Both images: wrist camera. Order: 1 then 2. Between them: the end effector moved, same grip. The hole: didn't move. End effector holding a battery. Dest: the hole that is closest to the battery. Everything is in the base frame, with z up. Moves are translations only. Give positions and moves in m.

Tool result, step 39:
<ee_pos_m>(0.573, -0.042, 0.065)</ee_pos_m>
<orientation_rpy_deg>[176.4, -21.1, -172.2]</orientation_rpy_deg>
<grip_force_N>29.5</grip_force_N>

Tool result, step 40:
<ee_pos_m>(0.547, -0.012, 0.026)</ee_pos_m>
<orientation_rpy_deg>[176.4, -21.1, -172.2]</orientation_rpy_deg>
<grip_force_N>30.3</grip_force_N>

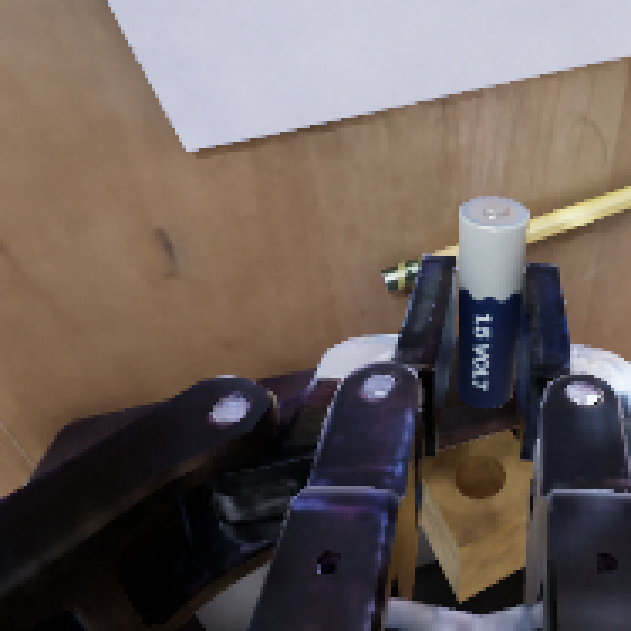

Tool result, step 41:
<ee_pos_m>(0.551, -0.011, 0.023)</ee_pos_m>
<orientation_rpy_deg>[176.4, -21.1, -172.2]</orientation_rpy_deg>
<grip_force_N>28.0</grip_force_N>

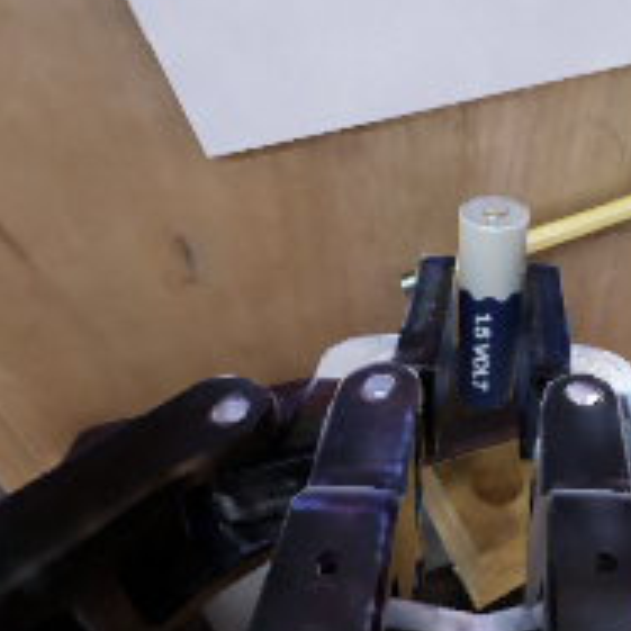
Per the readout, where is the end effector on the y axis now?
-0.011 m
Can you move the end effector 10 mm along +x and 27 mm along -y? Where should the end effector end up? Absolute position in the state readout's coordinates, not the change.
(0.561, -0.038, 0.023)
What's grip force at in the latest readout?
28.0 N
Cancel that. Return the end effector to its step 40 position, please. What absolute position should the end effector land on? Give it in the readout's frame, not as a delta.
(0.547, -0.012, 0.026)
